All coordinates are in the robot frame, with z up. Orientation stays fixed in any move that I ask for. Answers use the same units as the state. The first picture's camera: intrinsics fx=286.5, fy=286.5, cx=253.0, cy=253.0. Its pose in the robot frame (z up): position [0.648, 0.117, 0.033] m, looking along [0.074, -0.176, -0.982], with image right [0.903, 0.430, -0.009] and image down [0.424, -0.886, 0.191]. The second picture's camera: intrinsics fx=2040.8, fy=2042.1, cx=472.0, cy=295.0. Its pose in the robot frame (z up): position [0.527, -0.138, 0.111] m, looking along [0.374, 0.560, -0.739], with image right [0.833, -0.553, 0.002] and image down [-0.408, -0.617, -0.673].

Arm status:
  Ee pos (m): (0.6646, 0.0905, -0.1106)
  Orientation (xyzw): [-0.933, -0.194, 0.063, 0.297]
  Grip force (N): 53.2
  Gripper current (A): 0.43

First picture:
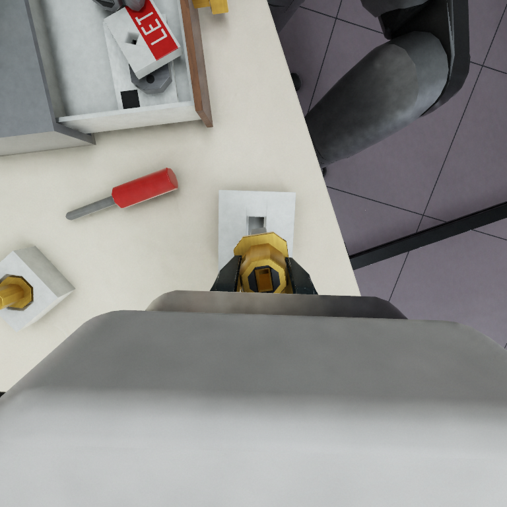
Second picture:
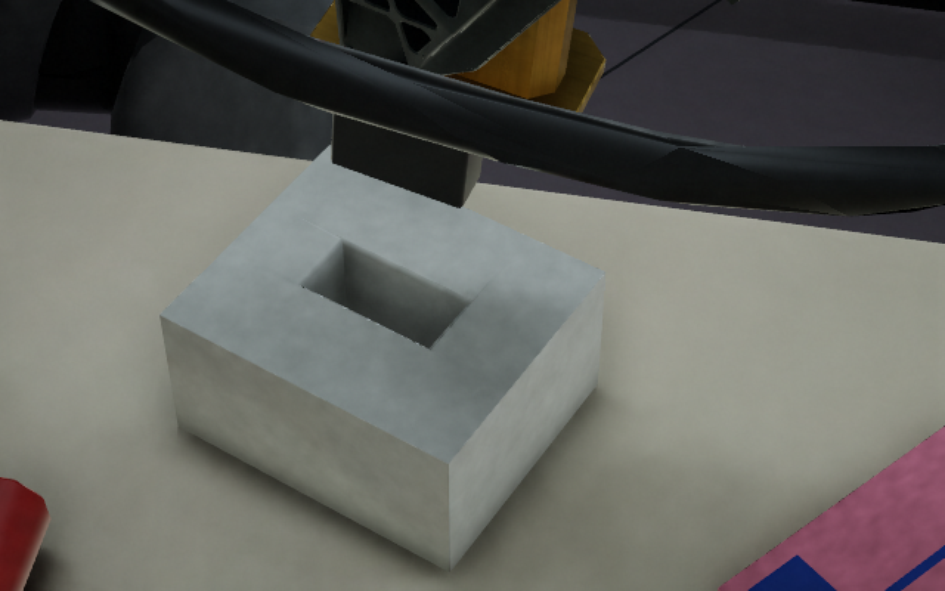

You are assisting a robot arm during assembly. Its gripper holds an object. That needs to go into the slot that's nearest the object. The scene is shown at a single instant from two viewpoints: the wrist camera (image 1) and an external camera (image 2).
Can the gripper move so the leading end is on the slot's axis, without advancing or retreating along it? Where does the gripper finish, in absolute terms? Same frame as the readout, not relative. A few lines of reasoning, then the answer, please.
Now at (0.6646, 0.0905, -0.1106)
Move by (-0.0046, 0.0014, 0.0000)
x: 0.6646 - 0.0046 = 0.6600
y: 0.0905 + 0.0014 = 0.0919
z: -0.1106 + 0.0000 = -0.1106
=> (0.6600, 0.0919, -0.1106)

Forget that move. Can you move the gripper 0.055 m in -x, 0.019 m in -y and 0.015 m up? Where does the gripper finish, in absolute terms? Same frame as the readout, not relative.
(0.6096, 0.0715, -0.0956)
